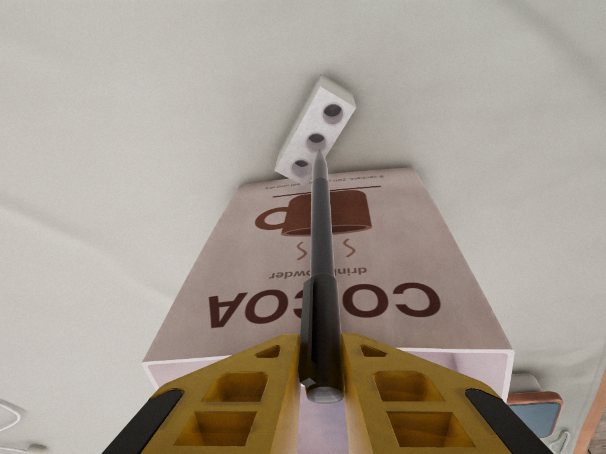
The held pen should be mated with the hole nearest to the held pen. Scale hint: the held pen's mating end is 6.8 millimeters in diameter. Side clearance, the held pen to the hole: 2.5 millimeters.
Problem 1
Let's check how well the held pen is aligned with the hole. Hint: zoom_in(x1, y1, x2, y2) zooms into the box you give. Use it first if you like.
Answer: zoom_in(270, 90, 370, 190)
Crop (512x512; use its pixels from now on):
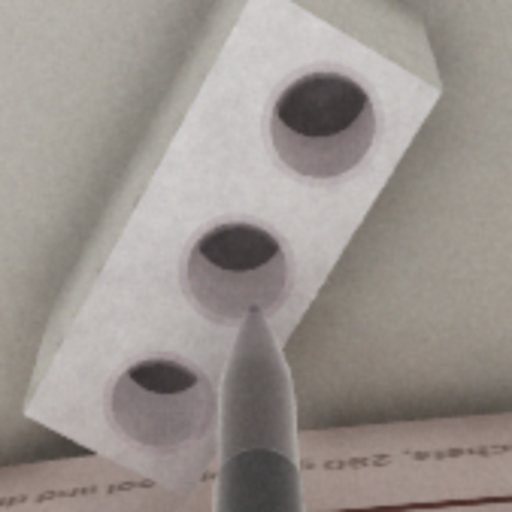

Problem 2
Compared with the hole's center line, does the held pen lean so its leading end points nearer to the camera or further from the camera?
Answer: nearer

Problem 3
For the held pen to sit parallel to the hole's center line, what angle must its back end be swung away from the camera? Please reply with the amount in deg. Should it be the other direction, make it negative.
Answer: -4

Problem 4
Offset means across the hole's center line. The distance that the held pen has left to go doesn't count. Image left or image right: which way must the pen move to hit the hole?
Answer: Image left

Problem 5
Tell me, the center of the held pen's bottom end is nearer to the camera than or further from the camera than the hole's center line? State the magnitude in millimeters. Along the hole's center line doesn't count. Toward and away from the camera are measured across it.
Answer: further, 2 mm

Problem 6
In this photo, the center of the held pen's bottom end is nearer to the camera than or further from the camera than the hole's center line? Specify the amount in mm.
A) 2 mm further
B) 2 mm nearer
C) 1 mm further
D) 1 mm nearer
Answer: A

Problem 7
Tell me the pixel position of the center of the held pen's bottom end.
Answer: (254, 304)

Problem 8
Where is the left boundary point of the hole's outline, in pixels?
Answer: (186, 269)

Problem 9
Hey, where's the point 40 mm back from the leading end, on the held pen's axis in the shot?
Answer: (256, 477)

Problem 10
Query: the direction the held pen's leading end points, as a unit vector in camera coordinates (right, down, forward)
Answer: [0.03, -0.61, 0.79]

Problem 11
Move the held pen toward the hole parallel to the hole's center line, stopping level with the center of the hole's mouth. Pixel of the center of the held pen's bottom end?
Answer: (254, 291)

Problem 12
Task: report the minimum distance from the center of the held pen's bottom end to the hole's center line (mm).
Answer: 3 mm
